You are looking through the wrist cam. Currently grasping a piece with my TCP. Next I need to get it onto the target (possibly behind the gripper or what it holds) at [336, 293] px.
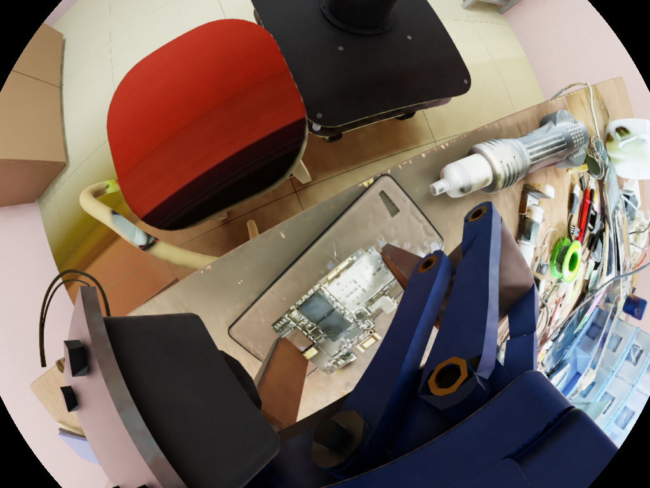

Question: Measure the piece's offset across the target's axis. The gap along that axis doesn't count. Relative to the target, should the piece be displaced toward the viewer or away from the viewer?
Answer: Away from the viewer
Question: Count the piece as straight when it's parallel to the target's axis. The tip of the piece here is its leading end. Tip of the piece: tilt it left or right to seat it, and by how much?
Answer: Left by 6°
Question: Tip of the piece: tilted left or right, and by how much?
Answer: Right by 6°
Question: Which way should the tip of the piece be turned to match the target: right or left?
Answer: Left
